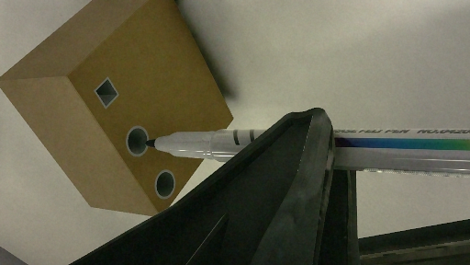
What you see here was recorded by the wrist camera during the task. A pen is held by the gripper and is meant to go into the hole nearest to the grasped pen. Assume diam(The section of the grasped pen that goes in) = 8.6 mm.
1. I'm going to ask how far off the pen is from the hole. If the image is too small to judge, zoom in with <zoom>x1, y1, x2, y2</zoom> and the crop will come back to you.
<zoom>110, 80, 210, 180</zoom>
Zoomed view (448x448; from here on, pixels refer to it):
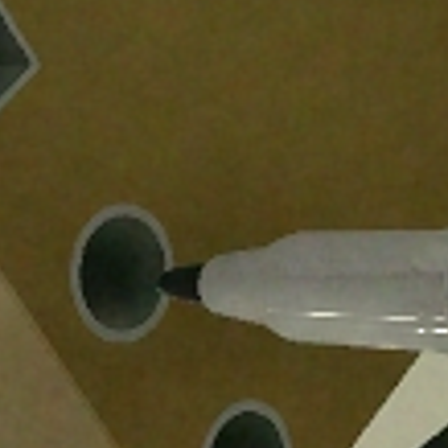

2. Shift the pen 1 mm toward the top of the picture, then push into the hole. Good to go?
Not yet. Swing the pen's back end 4.9 degrees further from the camera, pivoting on its leading end. Then make that move, and guide it straight in.

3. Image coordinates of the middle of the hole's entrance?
(123, 273)

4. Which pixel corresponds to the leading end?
(162, 282)

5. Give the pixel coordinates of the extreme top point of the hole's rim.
(126, 214)

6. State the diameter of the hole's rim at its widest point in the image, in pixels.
116 px

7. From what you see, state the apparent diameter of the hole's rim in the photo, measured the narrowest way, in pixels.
86 px

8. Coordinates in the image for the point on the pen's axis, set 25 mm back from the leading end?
(383, 289)

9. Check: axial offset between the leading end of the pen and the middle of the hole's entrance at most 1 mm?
no

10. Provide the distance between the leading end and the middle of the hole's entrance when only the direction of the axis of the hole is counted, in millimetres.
4 mm

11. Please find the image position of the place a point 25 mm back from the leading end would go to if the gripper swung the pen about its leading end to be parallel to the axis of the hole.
(403, 292)

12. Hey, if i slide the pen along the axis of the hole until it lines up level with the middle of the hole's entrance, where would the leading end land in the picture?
(125, 280)
